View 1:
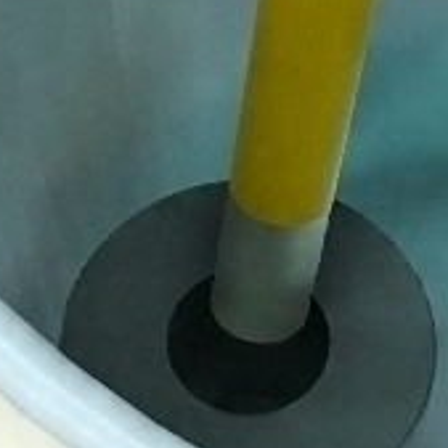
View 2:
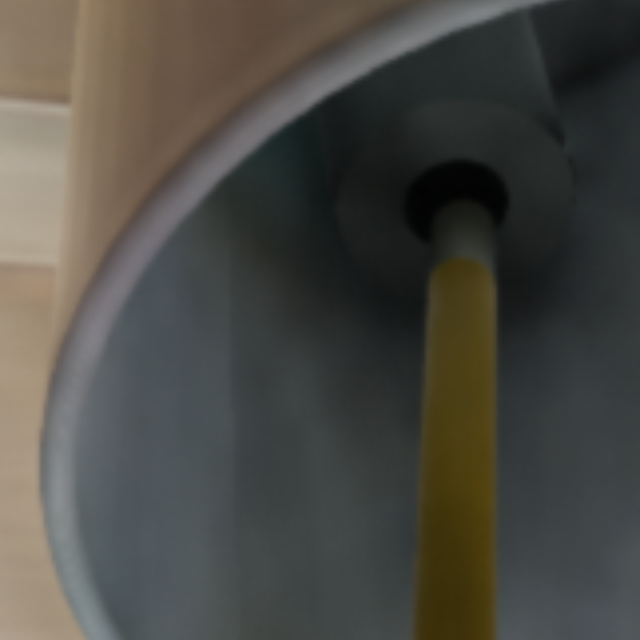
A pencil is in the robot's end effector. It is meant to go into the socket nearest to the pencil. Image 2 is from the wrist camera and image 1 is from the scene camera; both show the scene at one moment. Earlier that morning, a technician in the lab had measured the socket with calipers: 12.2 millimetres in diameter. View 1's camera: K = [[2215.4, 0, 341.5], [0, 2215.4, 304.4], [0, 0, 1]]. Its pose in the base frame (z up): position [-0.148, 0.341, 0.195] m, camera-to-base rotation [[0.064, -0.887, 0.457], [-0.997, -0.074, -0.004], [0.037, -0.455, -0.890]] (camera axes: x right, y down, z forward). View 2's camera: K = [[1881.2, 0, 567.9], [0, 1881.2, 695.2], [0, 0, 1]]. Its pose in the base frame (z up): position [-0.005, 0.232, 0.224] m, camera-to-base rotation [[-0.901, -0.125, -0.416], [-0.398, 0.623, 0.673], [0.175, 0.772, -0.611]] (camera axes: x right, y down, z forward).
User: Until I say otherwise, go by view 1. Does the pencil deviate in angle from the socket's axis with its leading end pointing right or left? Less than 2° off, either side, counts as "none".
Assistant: Left
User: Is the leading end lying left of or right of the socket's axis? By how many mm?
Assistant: 0.6 mm right
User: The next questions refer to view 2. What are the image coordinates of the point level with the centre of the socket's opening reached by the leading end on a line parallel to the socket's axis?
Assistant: (459, 201)
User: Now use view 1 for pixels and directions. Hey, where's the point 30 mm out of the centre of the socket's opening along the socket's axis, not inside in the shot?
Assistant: (248, 128)
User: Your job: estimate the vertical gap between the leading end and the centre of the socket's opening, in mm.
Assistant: 3.6
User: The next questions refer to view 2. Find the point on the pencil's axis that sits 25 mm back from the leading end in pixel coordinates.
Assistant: (461, 336)
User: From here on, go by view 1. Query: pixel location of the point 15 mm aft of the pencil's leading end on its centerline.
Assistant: (281, 186)
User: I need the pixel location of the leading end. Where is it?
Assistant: (256, 320)
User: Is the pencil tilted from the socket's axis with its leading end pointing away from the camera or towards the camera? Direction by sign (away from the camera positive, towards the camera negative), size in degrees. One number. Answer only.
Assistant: -11
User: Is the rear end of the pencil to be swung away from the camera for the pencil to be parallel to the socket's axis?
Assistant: No
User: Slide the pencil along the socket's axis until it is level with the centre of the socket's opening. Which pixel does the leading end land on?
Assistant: (256, 342)
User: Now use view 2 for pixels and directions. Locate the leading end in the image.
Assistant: (463, 220)
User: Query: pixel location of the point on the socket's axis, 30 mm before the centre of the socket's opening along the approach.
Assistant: (495, 380)
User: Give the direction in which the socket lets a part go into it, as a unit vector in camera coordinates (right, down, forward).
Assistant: [-0.18, -0.77, 0.61]
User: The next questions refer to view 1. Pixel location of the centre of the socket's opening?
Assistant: (248, 340)
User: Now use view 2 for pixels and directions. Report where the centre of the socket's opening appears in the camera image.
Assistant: (456, 205)
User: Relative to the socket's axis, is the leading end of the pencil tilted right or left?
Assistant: Right
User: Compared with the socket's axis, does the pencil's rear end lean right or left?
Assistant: Left
